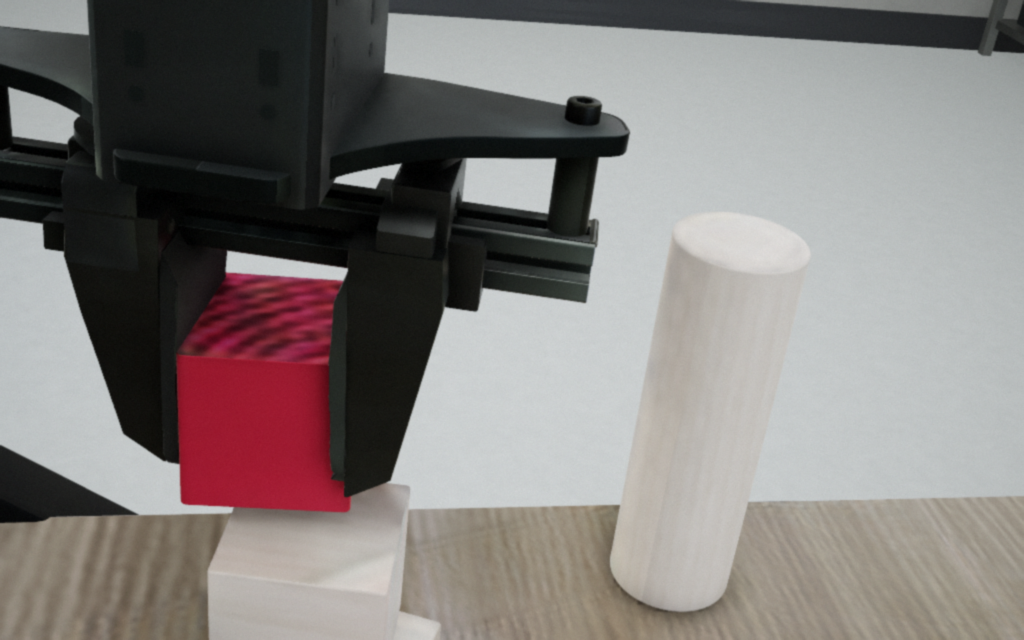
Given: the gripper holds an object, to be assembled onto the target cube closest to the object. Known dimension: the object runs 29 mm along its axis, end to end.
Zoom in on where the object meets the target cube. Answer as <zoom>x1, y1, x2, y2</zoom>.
<zoom>70, 200, 490, 620</zoom>
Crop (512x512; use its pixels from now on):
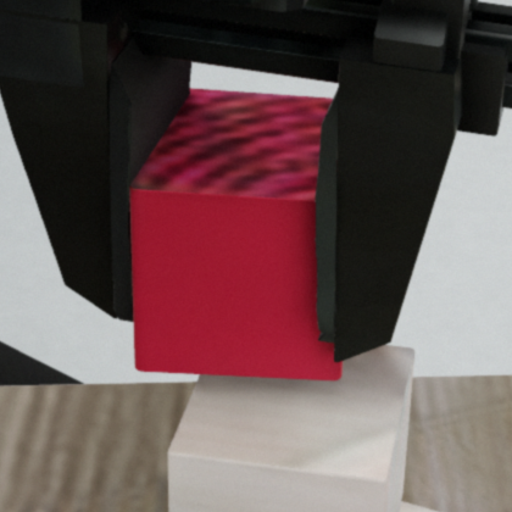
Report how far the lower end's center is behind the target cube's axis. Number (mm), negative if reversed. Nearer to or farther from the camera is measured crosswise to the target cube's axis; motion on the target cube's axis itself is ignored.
+13
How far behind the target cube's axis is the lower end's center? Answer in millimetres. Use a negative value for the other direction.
+13
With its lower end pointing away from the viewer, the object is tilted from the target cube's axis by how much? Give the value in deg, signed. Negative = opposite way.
0
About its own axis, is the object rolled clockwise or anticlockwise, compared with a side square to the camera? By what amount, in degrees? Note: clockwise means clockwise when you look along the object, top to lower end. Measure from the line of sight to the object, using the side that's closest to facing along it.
Clockwise, 6 degrees
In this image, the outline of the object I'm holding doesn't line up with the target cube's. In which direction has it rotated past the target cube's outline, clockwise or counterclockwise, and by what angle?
Counterclockwise, 7°.
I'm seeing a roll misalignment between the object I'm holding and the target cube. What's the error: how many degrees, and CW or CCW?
7° CCW
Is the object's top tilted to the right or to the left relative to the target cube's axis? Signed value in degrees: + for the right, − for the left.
0
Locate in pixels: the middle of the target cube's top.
(298, 395)
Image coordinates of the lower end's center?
(249, 315)
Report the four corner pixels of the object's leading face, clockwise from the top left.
(166, 254), (351, 265), (341, 382), (133, 372)
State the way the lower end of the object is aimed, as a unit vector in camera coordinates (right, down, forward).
[-0.11, 0.87, 0.49]
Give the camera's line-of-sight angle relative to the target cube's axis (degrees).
51 degrees
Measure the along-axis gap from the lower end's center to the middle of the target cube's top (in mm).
5 mm
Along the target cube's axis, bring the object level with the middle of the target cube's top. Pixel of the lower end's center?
(249, 340)
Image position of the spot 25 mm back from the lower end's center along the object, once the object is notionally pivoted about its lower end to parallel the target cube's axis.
(251, 169)
